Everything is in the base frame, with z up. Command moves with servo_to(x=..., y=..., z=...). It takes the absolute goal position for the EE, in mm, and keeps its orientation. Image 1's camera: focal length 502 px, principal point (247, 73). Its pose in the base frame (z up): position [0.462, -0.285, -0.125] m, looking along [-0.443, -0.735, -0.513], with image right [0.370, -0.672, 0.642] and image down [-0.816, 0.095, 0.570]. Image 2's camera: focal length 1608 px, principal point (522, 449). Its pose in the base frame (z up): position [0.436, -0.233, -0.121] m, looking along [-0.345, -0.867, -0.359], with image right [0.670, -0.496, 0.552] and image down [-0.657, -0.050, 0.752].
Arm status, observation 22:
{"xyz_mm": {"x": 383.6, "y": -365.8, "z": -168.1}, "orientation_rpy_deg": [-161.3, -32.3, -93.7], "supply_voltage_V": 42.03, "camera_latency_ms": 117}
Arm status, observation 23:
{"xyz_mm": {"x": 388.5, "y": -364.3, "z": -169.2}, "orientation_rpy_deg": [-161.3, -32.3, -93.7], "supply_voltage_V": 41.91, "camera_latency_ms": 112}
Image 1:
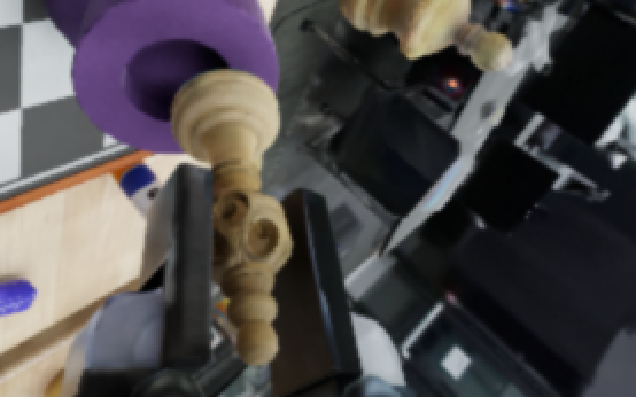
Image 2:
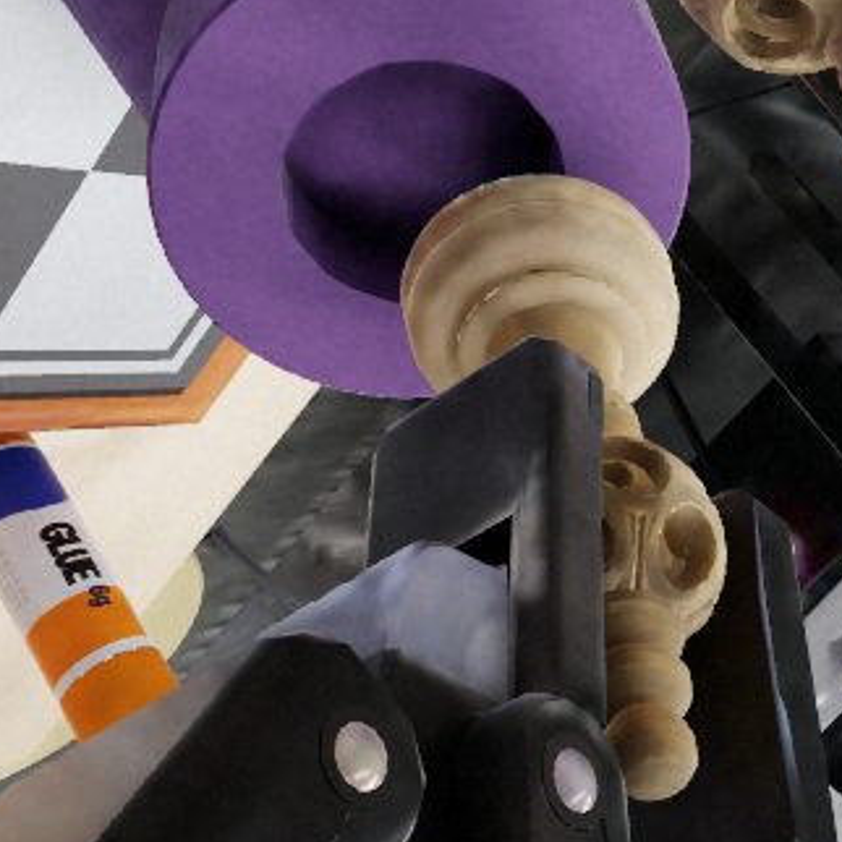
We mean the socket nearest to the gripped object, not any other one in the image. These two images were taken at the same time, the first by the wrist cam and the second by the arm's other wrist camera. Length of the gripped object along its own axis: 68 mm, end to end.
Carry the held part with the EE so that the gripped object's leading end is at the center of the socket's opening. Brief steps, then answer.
Now at {"x": 388.5, "y": -364.3, "z": -169.2}
Move by {"x": -2.2, "y": 4.4, "z": -15.6}
x: 388.5 - 2.2 = 386.3
y: -364.3 + 4.4 = -359.9
z: -169.2 - 15.6 = -184.8
Final answer: servo_to(x=386.3, y=-359.9, z=-184.8)
